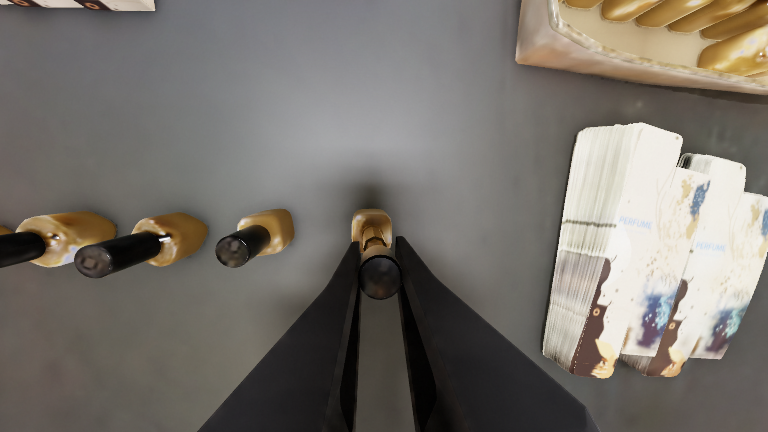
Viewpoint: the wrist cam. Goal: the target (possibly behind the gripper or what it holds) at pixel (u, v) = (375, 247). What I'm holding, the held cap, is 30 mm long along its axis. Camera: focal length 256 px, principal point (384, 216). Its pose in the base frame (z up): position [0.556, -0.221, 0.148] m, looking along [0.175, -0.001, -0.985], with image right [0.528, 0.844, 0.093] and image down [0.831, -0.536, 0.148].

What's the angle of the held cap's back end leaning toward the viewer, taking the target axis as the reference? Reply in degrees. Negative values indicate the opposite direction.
9
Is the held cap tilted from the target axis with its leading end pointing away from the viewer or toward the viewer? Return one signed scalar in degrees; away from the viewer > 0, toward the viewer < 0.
9
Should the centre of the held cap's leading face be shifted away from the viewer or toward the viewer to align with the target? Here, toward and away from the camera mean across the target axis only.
Toward
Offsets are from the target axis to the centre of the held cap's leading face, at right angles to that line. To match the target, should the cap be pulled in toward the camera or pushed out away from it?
Pulled in
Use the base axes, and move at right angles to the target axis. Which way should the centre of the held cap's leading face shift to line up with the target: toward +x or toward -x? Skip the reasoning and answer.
-x
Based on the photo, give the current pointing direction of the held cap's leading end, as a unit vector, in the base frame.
[0.14, -0.04, -0.99]
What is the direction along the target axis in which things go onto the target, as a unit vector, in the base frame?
[0.00, 0.00, -1.00]
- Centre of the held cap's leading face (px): (378, 261)
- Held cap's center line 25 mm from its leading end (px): (380, 274)
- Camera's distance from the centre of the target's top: 12.9 cm
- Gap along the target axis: 11.2 mm
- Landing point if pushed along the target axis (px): (376, 254)
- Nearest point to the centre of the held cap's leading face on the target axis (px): (376, 254)
